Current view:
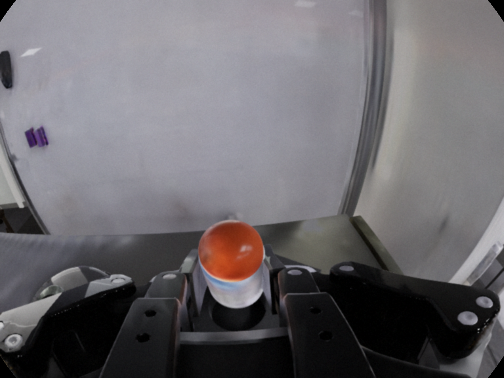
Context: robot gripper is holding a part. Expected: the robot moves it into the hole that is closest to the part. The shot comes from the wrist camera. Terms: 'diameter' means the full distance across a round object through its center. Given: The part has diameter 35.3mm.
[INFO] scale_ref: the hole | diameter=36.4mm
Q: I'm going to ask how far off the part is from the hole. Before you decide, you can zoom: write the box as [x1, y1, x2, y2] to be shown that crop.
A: [90, 158, 310, 378]
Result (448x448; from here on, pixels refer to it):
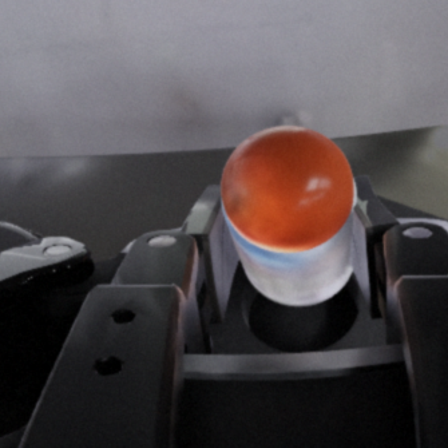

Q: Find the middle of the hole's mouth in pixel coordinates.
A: (300, 299)

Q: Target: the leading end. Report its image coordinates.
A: (298, 254)

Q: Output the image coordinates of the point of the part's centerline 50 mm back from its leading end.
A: (286, 181)

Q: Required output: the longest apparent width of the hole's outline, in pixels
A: 119 px

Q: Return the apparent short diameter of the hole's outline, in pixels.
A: 100 px

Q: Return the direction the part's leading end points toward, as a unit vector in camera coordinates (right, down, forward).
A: [-0.01, 0.69, 0.72]

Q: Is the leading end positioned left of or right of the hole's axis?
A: right

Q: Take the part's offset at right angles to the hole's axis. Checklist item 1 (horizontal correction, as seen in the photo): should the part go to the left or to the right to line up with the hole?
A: Left

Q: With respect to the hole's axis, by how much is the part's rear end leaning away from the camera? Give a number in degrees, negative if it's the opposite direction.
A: -15

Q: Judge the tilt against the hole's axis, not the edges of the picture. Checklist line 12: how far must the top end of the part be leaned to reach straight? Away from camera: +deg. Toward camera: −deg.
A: 15°

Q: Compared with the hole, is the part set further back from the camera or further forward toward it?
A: Further back

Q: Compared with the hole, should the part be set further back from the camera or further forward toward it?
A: Further forward

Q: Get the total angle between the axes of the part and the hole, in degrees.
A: 15°

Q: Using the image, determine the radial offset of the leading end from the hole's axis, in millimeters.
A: 13.2 mm
